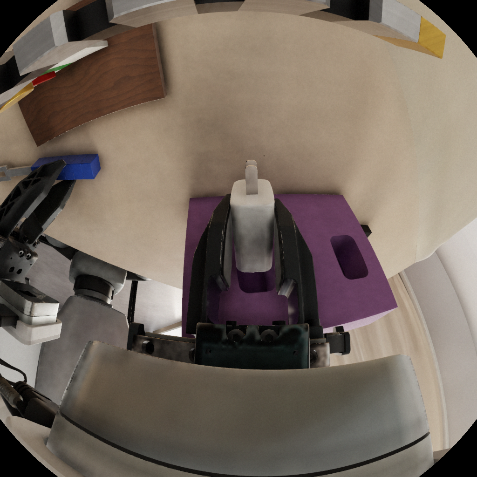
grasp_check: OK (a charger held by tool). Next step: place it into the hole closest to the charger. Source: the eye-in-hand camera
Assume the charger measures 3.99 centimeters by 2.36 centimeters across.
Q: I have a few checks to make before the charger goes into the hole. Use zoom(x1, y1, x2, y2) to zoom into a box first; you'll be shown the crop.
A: zoom(130, 110, 370, 350)
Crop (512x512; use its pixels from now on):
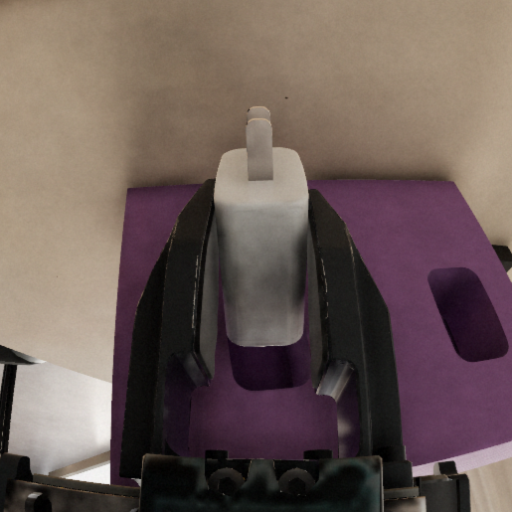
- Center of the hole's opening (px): [266, 330]
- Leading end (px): [264, 303]
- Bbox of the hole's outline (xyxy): [224, 279, 311, 390]
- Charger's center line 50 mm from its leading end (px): [259, 152]
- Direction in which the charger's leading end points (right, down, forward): [0.06, 0.82, 0.57]
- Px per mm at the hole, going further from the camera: 2.5
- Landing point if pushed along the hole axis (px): [261, 320]
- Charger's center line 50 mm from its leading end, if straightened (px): [282, 181]
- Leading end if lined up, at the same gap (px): [269, 313]
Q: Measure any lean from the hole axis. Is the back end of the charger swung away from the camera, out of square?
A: Yes
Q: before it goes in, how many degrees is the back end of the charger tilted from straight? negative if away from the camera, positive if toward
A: -16°
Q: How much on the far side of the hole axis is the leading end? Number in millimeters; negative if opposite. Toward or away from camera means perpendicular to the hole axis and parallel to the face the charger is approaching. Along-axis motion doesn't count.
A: 3.4
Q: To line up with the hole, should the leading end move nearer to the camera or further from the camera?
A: Nearer
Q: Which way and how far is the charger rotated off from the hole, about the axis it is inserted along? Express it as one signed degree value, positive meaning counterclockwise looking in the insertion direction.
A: -8°
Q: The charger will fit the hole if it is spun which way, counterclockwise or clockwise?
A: counterclockwise
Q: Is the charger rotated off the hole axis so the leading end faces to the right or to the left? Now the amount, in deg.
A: Right, 8°
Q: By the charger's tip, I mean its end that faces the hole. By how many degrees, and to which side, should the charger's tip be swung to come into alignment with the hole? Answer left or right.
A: 8 degrees, left
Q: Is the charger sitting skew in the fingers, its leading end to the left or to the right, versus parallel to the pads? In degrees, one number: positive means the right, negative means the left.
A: 0
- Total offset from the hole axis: 4.1 mm
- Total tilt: 18°
